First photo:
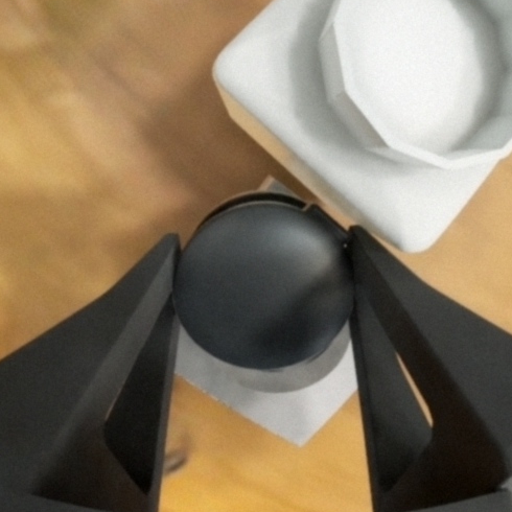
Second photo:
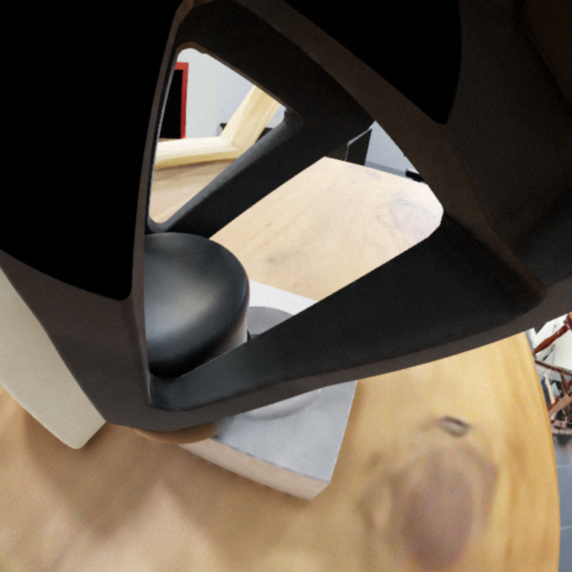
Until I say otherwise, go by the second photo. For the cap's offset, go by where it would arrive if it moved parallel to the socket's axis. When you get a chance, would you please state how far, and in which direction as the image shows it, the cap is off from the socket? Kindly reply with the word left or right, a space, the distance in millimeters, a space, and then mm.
left 24.7 mm
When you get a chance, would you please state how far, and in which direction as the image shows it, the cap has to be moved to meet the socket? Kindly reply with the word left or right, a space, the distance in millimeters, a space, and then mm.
right 24.7 mm
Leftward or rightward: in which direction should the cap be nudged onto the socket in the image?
Rightward
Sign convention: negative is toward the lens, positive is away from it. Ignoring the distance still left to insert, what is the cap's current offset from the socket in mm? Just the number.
-7.2
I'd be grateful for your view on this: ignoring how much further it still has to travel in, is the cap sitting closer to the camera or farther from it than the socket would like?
closer
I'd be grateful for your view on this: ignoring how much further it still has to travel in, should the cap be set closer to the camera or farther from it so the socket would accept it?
farther
